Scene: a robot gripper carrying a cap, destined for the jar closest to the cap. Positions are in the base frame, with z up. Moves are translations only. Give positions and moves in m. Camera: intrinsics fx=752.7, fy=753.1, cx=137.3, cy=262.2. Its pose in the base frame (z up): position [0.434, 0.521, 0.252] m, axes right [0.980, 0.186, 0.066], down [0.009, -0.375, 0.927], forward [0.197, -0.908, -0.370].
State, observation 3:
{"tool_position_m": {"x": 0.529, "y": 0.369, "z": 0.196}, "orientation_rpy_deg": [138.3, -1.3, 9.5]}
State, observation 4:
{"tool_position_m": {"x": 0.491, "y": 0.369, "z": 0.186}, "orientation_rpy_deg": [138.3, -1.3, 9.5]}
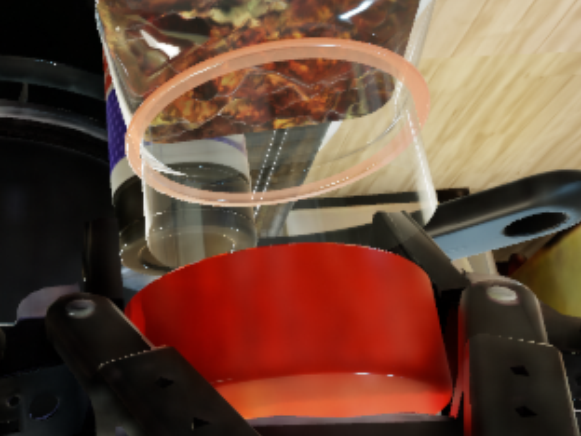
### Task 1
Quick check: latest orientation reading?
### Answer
[138.3, -1.3, 9.5]
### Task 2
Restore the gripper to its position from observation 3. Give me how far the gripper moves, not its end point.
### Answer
{"x": 0.038, "y": 0.000, "z": 0.010}
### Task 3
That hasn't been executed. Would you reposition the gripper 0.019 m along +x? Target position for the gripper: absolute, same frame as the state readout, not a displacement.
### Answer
{"x": 0.510, "y": 0.369, "z": 0.186}
